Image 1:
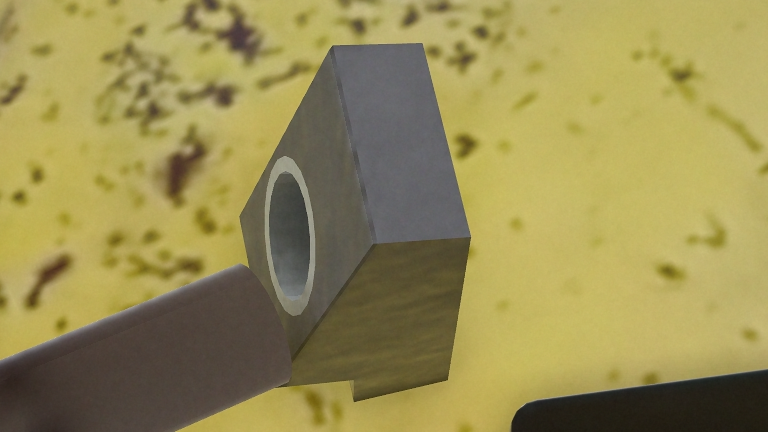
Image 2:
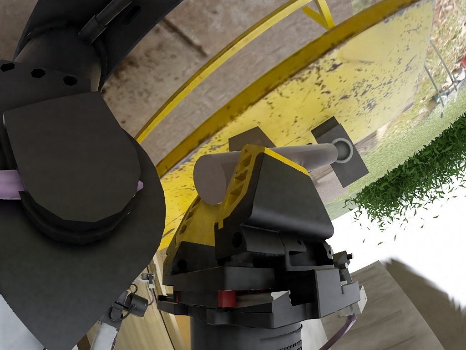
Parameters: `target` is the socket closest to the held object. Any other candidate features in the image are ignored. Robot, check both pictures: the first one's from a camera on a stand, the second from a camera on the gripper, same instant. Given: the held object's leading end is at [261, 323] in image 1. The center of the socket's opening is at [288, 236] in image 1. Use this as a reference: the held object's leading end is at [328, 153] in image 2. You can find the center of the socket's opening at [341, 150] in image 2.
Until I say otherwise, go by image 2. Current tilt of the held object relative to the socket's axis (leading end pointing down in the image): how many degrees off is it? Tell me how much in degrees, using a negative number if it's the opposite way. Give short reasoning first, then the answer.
Leading end at [328, 153]
50 mm back along its center line: [316, 156]
If it were straight, that would be at [328, 153]
The difference has a component of 2.7 px down in the image
At about 0.81 px/mm, that's 2.7 / 0.81 = 3.3 mm
Its rear end leans asin(3.3 / 50) = 4° that way, so its leading end points up in the image
Final answer: -4

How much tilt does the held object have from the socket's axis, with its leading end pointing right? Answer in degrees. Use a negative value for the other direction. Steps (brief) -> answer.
Leading end at [328, 153]
50 mm back along its center line: [316, 156]
If it were straight, that would be at [328, 153]
The difference has a component of 11.3 px left
At about 0.79 px/mm, that's 11.3 / 0.79 = 14.3 mm
Its rear end leans asin(14.3 / 50) = 17° that way, so its leading end points right
Final answer: +17

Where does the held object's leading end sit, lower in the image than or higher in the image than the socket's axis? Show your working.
Leading end at [328, 153], socket at [341, 150]
Gap along the axis ≈ 8.7 mm
Pushed straight in, it lands at [328, 153]
Its miss has a component of 3.4 px down in the image
Scale that way ≈ 0.67 px/mm
Offset = 3.4 / 0.67 = 5.1 mm
Final answer: lower
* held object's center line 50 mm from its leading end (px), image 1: [61, 407]
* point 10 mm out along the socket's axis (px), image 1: [248, 238]
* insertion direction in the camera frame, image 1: [0.93, -0.06, 0.36]
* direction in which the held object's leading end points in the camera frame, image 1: [0.86, -0.35, 0.37]
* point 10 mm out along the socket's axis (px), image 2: [341, 150]
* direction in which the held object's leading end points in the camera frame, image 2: [0.69, -0.15, 0.71]
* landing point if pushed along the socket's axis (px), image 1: [297, 320]

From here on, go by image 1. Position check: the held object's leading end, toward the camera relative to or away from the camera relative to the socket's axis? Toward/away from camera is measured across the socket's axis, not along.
toward
